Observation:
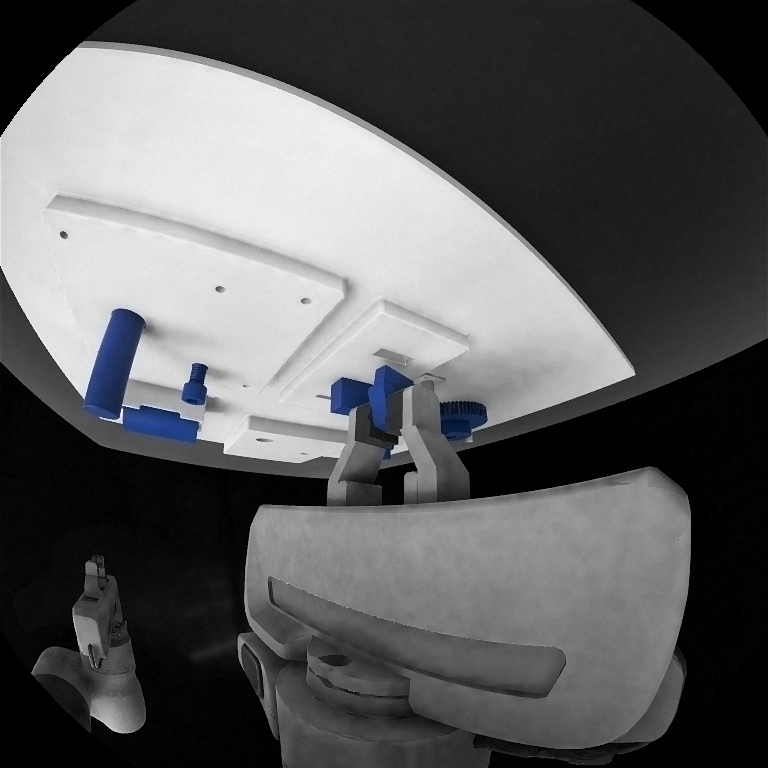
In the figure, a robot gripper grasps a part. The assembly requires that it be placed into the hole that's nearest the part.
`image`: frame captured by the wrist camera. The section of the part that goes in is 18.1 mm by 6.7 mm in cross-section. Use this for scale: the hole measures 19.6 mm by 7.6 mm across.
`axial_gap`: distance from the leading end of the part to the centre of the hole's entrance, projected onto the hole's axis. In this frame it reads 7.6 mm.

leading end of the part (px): (395, 375)
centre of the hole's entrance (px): (394, 357)
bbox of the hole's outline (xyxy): [372, 348, 416, 365]
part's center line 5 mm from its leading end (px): (394, 385)
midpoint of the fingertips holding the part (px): (392, 397)
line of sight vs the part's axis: 58.7°
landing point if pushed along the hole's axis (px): (394, 360)
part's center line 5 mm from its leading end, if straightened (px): (395, 385)

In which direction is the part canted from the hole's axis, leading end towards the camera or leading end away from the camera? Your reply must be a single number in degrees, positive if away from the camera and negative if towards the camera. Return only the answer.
7.7

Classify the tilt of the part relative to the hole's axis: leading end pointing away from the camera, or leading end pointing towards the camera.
away

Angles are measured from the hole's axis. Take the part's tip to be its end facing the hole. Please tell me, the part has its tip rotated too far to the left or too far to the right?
Too far to the right.

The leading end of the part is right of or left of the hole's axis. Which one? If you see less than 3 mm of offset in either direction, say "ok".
ok

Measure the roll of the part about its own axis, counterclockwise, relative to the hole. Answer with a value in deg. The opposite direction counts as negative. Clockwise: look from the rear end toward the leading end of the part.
-7.3

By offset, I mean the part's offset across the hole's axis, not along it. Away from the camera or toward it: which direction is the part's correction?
Toward the camera.

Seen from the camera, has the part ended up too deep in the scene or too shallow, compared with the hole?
Too deep
